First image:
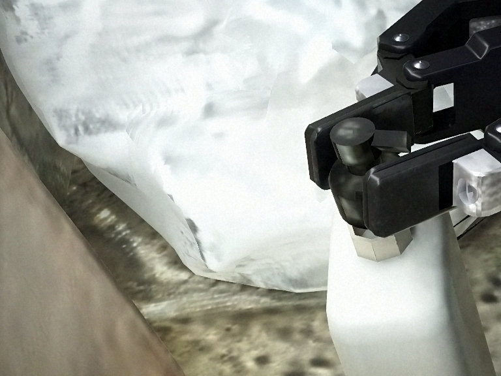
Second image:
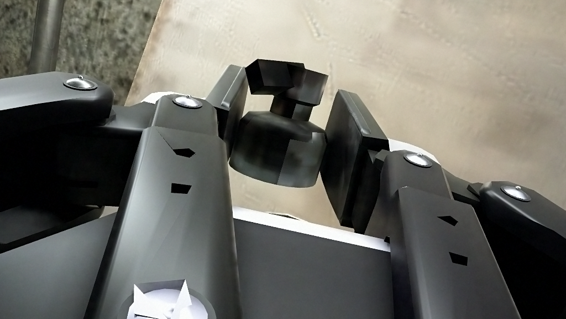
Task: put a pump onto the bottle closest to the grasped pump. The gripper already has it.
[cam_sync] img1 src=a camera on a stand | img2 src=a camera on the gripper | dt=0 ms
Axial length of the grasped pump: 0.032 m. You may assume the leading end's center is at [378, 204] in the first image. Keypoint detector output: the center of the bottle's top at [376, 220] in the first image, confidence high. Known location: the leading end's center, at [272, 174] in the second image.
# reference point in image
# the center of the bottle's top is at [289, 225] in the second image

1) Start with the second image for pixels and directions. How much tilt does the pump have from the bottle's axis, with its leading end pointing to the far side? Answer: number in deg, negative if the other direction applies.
-1
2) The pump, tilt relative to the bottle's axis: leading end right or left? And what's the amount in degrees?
0 degrees
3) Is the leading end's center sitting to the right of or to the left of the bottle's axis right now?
Left
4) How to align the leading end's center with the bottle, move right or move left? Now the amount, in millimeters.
8.8 mm right
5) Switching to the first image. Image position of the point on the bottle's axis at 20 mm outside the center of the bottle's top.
[360, 174]
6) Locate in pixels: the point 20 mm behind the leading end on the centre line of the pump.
[361, 157]
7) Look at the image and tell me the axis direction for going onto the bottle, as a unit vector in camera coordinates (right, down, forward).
[0.29, 0.73, 0.61]
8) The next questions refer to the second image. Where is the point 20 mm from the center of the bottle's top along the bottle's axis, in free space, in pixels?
[309, 159]
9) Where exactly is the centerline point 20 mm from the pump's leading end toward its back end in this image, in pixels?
[292, 105]
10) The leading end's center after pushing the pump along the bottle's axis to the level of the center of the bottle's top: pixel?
[260, 216]
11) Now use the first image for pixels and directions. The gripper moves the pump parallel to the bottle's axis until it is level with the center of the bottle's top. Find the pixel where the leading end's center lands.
[388, 235]
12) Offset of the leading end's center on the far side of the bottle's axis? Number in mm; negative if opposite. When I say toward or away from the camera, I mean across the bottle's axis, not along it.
-8.5
